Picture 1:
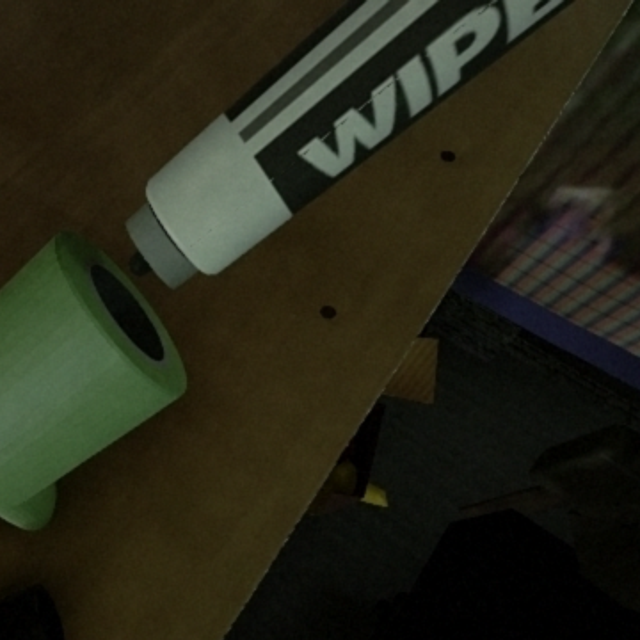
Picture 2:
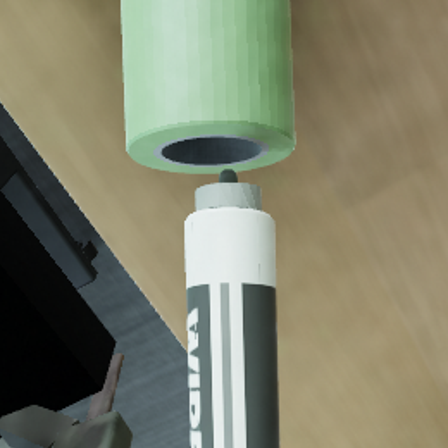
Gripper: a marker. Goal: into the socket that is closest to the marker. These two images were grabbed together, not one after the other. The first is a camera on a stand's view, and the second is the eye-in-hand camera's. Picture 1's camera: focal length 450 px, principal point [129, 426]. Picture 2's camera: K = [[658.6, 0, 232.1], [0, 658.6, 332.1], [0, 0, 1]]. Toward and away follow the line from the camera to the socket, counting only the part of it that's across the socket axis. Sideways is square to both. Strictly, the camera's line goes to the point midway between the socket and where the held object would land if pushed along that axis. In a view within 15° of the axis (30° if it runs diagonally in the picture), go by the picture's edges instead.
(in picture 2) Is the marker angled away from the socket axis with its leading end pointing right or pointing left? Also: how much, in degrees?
0.8° right

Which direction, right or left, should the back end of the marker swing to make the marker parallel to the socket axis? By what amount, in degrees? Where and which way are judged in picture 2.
0.8° right

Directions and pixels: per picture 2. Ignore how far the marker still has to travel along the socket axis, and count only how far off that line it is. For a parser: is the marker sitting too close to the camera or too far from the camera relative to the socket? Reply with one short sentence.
It is too close to the camera.

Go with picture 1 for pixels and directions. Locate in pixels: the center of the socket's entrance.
[129, 312]

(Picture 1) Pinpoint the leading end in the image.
[130, 272]

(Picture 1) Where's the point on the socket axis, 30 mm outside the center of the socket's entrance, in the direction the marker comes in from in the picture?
[282, 188]

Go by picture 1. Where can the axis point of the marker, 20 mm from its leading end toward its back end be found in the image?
[234, 185]

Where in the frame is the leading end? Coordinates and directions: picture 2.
[227, 168]

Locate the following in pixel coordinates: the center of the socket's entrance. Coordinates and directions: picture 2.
[211, 151]

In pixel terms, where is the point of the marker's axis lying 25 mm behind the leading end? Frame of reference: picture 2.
[231, 294]

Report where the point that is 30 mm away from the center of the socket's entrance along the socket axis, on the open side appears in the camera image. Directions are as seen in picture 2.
[217, 298]

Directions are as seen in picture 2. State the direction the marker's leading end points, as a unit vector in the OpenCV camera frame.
[-0.02, -1.00, 0.03]

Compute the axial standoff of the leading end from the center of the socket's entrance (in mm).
4.7

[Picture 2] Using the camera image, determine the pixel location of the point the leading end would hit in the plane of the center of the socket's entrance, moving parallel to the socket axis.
[227, 145]

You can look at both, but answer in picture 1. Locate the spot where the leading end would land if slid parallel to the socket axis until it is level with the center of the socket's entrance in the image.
[109, 290]
